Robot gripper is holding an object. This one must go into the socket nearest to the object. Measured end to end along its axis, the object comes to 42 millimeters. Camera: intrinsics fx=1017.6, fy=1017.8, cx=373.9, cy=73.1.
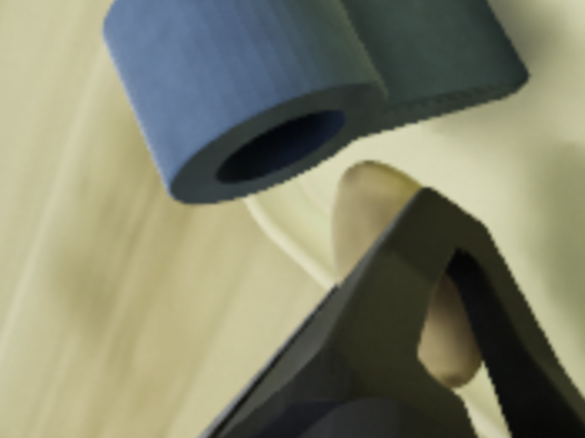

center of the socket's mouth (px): (281, 147)
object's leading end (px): (355, 164)
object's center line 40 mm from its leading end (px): (457, 372)
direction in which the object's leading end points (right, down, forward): [-0.44, -0.85, 0.31]
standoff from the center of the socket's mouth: 6 mm
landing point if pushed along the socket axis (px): (340, 134)
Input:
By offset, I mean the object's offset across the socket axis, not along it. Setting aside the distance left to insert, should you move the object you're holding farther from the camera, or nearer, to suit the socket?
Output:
Nearer
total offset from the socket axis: 13 mm
